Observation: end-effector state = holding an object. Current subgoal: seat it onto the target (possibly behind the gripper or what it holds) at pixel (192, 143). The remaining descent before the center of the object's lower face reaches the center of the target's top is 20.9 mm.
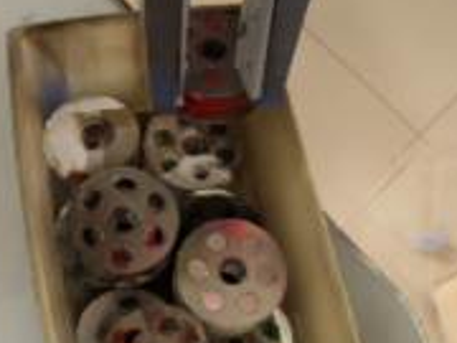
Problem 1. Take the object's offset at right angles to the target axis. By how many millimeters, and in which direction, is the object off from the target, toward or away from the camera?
6.1 mm away from the camera

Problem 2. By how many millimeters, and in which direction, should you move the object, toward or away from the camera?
6.1 mm toward the camera

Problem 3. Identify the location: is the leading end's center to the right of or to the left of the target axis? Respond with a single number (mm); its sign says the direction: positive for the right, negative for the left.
0.2
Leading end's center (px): [208, 81]
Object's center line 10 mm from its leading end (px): [213, 52]
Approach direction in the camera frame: [-0.35, 0.30, 0.89]
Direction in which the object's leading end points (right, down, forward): [-0.31, 0.43, 0.85]
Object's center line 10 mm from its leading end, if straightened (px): [214, 57]
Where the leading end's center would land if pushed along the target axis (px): [197, 124]
